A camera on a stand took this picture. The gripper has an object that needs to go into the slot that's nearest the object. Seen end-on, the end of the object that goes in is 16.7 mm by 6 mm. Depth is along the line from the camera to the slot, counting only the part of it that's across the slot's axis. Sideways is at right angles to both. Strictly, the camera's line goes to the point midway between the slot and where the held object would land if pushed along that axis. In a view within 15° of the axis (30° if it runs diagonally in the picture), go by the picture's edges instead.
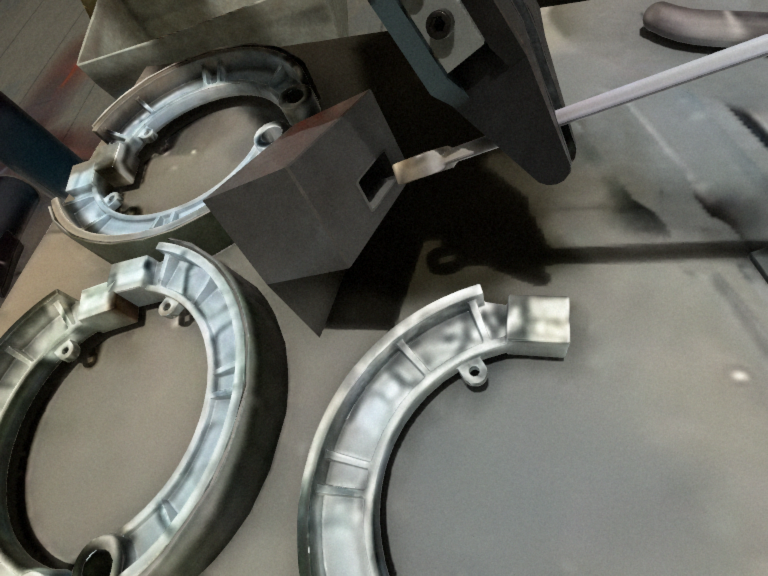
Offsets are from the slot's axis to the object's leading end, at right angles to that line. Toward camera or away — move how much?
2 mm away from the camera.

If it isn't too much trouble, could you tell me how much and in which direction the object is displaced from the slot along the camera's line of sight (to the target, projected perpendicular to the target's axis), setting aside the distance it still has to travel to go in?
2 mm toward the camera

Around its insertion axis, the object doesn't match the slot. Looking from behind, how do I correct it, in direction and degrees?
Counter-clockwise by 21°

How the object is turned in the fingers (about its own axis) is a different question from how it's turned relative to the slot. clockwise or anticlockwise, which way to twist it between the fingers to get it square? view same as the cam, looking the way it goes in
anticlockwise

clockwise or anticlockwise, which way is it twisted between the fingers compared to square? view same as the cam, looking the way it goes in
clockwise
